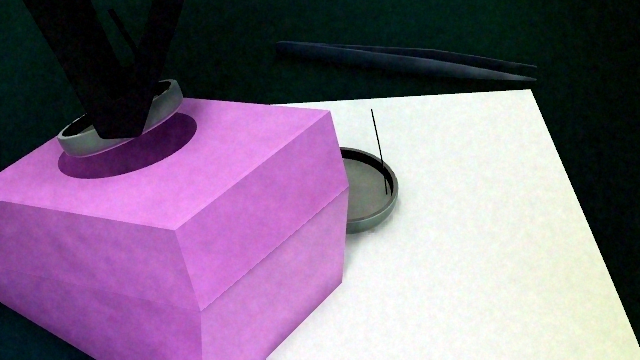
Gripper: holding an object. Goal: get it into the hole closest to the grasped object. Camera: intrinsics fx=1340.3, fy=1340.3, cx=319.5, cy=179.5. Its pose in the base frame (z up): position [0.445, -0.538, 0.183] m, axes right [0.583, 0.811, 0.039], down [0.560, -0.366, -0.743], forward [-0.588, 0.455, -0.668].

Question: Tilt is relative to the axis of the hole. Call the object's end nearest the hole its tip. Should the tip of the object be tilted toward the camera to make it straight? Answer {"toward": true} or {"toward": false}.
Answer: {"toward": false}

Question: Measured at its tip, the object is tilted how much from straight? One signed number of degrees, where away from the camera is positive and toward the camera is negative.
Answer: -11°

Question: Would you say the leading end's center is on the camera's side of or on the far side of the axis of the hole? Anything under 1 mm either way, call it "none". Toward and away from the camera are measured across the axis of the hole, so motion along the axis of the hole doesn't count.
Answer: camera's side

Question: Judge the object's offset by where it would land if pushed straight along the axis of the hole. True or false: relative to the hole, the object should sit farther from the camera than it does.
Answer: True

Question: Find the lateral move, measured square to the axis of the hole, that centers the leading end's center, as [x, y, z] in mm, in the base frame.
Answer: [-6.2, 0.8, -2.4]

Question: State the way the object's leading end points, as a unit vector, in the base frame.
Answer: [0.57, 0.13, -0.81]

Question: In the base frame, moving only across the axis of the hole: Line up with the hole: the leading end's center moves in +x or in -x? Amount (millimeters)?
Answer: 6.2 mm -x

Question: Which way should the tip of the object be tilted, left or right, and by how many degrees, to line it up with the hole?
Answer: Left, 8 degrees

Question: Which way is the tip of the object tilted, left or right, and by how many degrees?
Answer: Right, 8 degrees
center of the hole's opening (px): (127, 143)
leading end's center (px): (127, 130)
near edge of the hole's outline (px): (136, 170)
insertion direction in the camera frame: [0.23, 0.87, 0.43]
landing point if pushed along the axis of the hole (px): (133, 148)
